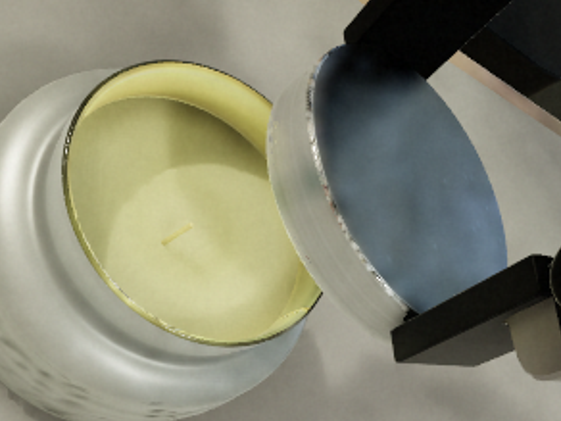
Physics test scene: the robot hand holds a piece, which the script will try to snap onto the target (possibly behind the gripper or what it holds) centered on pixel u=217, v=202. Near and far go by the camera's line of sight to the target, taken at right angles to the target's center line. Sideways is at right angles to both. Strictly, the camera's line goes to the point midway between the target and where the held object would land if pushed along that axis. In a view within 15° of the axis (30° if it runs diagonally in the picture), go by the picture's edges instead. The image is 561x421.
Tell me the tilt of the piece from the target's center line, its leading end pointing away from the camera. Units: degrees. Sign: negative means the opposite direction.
-13

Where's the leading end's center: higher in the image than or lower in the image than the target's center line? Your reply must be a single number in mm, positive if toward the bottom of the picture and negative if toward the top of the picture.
+19

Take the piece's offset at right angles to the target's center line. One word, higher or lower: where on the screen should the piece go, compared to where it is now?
higher

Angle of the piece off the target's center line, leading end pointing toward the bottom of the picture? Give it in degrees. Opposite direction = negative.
+1

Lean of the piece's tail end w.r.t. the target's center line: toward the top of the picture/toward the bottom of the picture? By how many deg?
1 degree up

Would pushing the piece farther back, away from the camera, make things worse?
Yes

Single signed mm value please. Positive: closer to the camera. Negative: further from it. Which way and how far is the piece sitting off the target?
-27

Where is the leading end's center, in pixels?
(379, 211)

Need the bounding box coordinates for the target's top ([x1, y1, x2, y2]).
[62, 59, 338, 345]

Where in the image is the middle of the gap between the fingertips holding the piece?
(400, 210)

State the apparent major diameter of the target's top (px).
314

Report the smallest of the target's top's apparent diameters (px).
245

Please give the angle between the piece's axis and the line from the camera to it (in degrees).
57

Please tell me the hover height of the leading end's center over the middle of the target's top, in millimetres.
11

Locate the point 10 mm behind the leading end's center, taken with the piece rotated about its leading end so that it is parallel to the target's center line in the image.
(410, 196)

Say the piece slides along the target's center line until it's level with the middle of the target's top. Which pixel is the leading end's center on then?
(349, 227)
